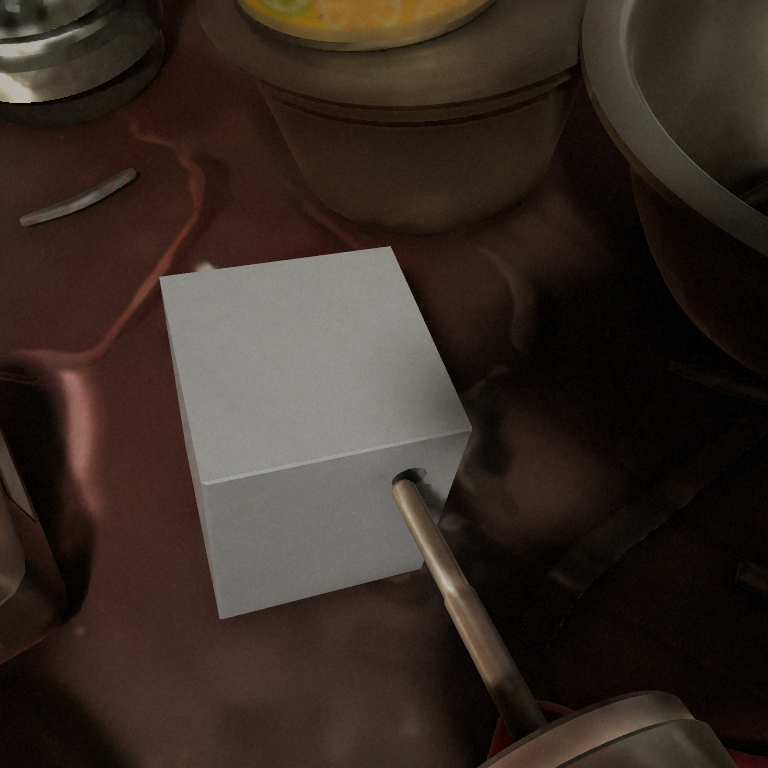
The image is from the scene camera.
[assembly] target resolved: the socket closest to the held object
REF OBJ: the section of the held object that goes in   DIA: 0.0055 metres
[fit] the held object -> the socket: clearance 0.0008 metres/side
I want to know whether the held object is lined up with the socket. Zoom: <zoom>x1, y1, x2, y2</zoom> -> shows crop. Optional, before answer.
<zoom>220, 410, 510, 700</zoom>
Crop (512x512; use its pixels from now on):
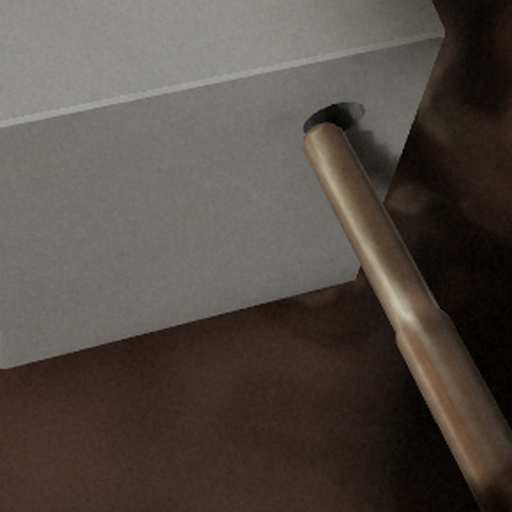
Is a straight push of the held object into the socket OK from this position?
No. Swing the held object's rear end 6 degrees to the left and 8 degrees further from the camera, pivoting on its leading end. Move the held object 0.0020 m to the right and 0.0065 m further from the camera. Then guide it straight in.
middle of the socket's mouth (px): (334, 119)
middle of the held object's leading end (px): (319, 134)
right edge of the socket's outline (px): (365, 108)
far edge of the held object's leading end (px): (324, 146)
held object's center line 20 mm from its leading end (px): (400, 288)
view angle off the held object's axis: 56 degrees
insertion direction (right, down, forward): [-0.30, -0.78, 0.55]
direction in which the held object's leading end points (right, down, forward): [-0.38, -0.65, 0.66]
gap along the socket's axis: 0.0043 m
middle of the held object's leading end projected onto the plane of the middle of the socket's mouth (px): (307, 101)
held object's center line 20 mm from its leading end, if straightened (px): (384, 308)
